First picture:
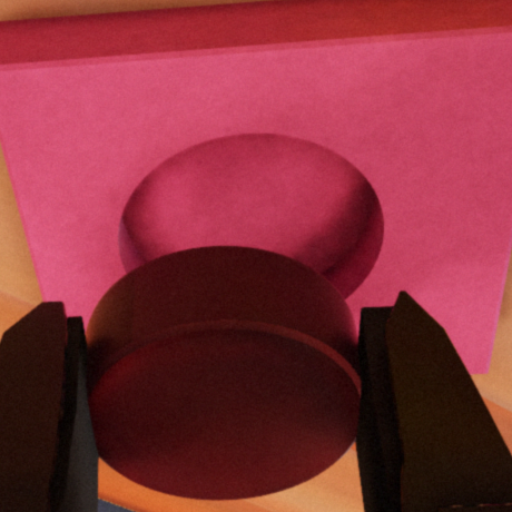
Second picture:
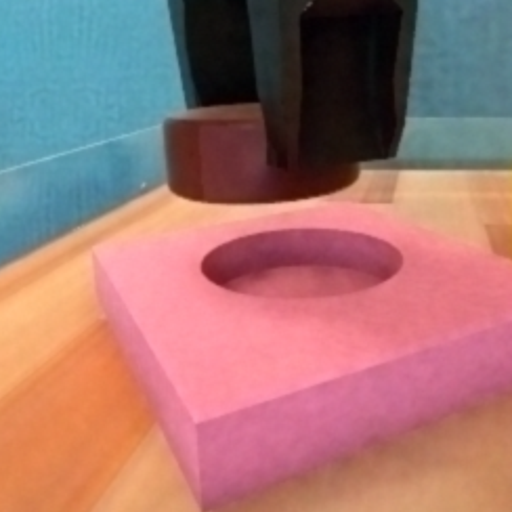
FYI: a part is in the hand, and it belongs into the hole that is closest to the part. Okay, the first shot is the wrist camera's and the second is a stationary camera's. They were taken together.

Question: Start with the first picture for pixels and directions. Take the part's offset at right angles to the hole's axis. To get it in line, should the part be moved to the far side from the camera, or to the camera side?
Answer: To the camera side, 5.3 mm.

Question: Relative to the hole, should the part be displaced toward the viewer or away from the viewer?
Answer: Toward the viewer

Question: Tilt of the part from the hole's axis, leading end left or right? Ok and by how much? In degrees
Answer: 1° right

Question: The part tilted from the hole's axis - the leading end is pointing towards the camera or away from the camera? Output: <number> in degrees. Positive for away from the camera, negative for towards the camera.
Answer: 0
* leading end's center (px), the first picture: (221, 339)
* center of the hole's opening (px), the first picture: (251, 242)
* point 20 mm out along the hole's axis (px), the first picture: (259, 330)
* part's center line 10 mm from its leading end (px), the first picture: (222, 388)
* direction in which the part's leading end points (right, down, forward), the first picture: [-0.03, -0.68, 0.73]
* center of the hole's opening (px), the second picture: (301, 257)
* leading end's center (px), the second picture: (264, 183)
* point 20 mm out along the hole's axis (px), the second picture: (297, 168)
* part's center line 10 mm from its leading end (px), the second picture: (261, 138)
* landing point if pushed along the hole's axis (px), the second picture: (267, 254)
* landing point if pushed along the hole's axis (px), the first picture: (217, 267)

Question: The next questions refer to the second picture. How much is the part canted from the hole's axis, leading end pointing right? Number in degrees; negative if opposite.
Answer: +1

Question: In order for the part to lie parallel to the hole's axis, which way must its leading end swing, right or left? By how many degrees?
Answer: 1° left

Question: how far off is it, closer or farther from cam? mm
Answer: farther, 3.1 mm

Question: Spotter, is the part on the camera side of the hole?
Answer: No
